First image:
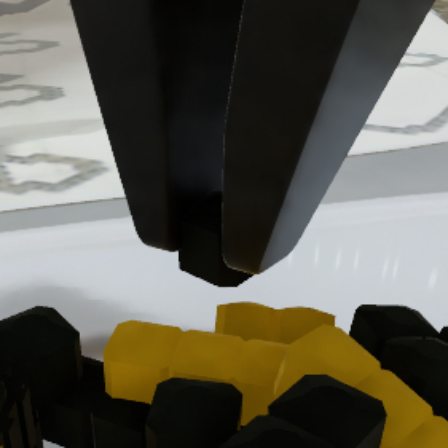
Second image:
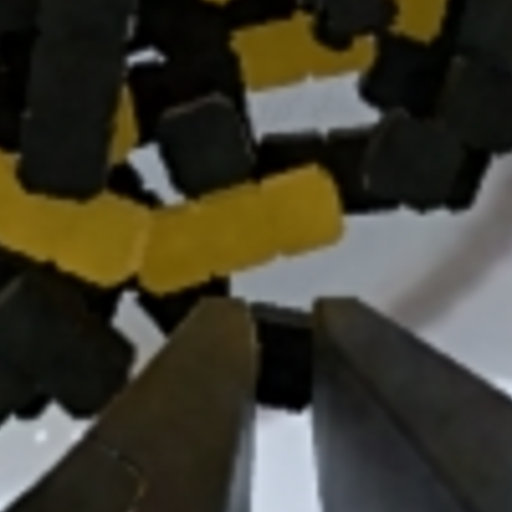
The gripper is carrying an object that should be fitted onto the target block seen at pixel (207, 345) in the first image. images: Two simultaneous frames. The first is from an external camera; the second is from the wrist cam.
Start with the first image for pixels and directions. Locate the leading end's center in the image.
[224, 262]
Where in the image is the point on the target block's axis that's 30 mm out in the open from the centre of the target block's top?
[218, 62]
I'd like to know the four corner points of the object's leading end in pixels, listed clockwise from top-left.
[170, 265], [220, 236], [277, 259], [229, 291]
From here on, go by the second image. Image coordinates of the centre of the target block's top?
[238, 237]
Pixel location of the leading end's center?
[273, 346]
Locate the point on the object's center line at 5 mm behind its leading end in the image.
[278, 362]
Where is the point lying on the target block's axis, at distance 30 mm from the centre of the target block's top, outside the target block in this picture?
[243, 327]
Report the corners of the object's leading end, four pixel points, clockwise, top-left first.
[241, 297], [325, 313], [305, 394], [222, 378]
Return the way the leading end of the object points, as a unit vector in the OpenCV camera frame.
[0.01, -0.14, 0.99]
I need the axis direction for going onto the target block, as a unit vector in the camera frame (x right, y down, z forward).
[0.06, -0.16, 0.99]
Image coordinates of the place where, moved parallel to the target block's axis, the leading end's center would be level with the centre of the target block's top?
[272, 335]
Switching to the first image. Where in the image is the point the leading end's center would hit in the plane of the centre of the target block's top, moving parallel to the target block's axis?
[223, 288]
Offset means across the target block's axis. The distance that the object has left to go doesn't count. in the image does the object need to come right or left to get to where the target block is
left
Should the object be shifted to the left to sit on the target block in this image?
Yes
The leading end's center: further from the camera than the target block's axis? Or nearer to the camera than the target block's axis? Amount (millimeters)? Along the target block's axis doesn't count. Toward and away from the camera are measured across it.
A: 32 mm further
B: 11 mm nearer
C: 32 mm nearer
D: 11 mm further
D
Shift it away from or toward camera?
Toward
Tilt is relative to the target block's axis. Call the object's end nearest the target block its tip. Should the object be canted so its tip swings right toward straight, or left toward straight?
Left
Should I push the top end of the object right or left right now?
Right
